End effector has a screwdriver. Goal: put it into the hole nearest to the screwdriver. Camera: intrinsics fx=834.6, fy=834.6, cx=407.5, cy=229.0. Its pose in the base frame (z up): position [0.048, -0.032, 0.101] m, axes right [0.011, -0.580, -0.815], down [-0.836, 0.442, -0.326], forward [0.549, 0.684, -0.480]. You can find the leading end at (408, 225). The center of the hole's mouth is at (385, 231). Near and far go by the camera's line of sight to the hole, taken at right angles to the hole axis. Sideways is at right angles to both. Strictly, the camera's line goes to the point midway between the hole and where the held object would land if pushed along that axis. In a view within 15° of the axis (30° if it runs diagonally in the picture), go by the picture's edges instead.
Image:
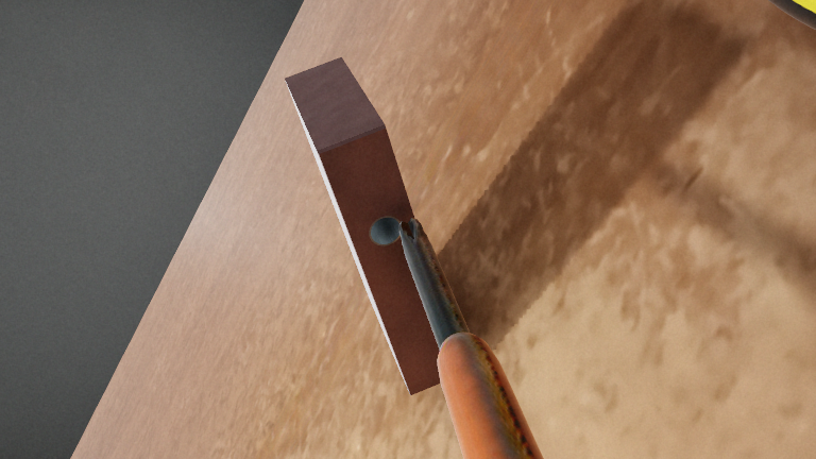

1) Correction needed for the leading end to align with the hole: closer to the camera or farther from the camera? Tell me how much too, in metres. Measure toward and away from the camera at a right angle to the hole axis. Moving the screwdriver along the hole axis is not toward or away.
Farther, 0.0003 m
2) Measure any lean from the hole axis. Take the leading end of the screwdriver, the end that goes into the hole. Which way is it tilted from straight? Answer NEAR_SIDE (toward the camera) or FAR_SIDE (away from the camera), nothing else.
FAR_SIDE
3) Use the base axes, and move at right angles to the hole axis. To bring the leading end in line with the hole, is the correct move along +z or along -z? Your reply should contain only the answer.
+z
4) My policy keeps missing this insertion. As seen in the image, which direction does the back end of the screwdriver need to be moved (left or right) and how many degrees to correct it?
Right, 4 degrees
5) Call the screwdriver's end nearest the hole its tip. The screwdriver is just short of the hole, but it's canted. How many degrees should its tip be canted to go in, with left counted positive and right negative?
+4°
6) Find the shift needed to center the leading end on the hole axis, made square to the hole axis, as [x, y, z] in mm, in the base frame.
[-1.7, 3.0, 2.1]
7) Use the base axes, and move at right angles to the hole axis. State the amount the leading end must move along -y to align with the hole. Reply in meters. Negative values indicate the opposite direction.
-0.0030
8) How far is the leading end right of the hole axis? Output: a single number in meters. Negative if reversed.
0.0040
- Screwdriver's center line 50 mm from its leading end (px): (484, 414)
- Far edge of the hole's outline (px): (391, 242)
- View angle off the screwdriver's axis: 30 degrees
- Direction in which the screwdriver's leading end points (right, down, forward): [-0.19, -0.47, 0.86]
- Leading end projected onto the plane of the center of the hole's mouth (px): (405, 219)
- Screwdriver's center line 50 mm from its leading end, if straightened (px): (520, 424)
